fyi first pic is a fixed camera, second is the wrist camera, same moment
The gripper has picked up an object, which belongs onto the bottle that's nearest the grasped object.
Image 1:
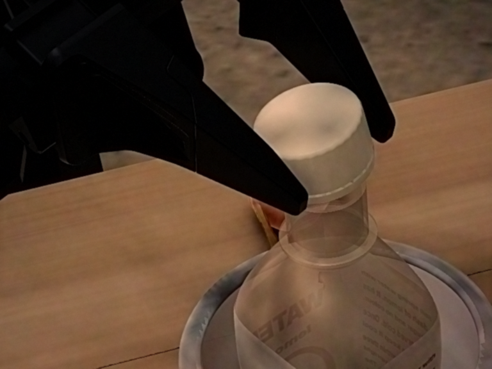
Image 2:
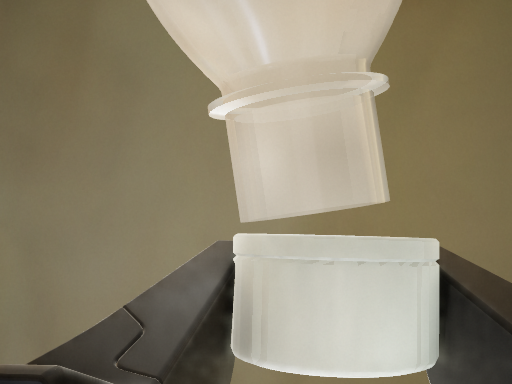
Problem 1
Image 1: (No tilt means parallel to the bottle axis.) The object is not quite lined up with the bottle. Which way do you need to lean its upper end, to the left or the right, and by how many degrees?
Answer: To the right, 10°
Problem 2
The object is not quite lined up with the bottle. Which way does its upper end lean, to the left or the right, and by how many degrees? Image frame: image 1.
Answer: To the left, 10°
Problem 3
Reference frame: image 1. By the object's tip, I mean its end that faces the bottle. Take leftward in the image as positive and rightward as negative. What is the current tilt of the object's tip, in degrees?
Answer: -10°
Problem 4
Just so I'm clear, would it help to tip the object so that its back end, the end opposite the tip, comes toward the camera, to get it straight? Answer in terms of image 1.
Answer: No
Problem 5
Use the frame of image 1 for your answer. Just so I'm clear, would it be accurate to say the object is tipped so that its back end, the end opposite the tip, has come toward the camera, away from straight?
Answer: Yes
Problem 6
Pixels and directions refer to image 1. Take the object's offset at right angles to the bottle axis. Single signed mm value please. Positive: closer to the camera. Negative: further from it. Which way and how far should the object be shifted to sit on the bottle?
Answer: 3.7
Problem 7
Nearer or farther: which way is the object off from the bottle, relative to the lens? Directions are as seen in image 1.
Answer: Farther
